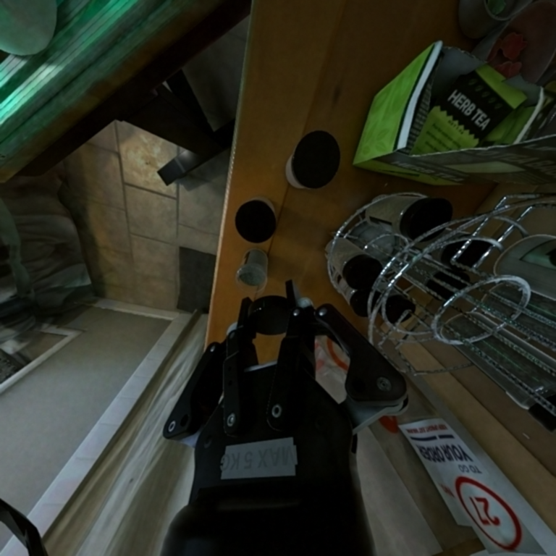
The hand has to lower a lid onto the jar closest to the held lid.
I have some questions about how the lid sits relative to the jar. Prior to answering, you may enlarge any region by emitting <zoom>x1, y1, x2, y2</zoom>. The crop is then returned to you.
<zoom>220, 230, 350, 360</zoom>
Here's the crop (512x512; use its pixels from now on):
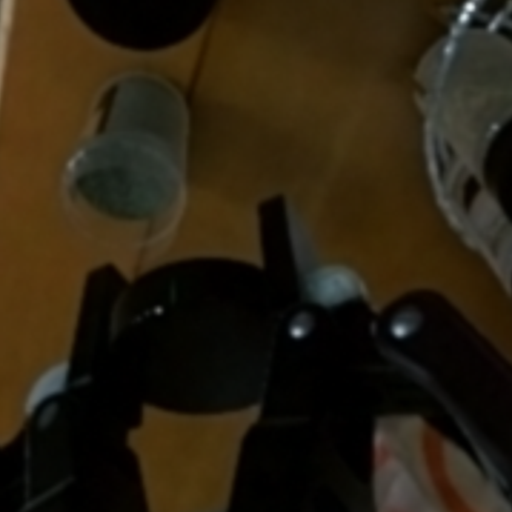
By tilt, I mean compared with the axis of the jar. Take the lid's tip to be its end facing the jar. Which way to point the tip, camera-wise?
Away from the camera.
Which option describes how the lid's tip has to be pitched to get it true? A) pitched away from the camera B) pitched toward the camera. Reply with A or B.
A
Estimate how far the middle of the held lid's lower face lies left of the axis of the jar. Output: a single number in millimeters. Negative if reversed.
-27.2
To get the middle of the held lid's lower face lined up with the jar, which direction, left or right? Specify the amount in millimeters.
left, 27.2 mm
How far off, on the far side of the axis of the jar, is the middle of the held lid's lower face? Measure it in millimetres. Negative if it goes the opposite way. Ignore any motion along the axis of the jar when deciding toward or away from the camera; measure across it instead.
-15.0
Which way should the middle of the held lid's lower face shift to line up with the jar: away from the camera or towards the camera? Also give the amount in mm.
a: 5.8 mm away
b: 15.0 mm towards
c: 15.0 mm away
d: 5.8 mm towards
c
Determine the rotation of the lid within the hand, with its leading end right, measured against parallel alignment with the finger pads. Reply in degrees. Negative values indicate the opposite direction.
1
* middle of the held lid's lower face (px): (206, 320)
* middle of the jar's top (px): (123, 198)
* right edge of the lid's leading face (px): (297, 325)
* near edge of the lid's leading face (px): (219, 256)
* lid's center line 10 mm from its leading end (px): (207, 355)
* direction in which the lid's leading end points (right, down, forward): [-0.05, -0.65, 0.76]
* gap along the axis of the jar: 78.7 mm
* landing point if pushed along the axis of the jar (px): (204, 169)
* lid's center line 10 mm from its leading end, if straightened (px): (206, 349)
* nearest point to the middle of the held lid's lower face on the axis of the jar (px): (89, 357)
